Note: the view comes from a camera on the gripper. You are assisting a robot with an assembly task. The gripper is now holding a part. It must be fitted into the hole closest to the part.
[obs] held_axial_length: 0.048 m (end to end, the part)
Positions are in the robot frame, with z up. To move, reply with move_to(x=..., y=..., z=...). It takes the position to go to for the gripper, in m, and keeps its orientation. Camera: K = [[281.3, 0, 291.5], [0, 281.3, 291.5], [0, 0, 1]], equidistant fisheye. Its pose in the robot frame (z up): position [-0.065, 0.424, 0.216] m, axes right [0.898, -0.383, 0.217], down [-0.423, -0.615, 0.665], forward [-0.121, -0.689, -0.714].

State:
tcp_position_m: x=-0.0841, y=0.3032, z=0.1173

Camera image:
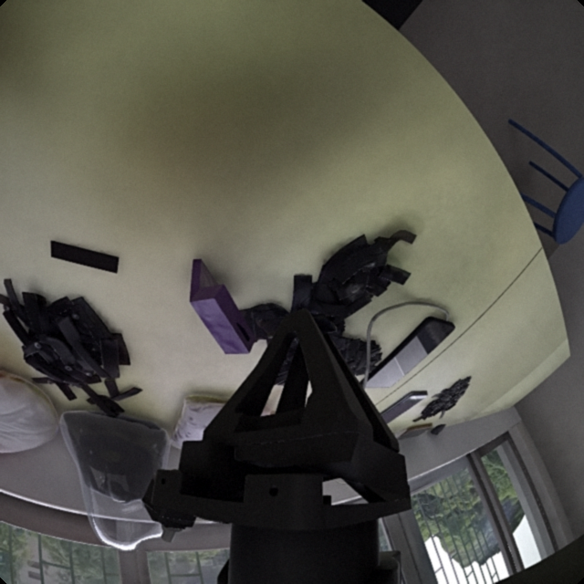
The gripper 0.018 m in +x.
move_to(x=-0.0661, y=0.3032, z=0.1173)
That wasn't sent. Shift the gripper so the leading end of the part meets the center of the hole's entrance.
move_to(x=-0.0966, y=0.3036, z=0.1124)
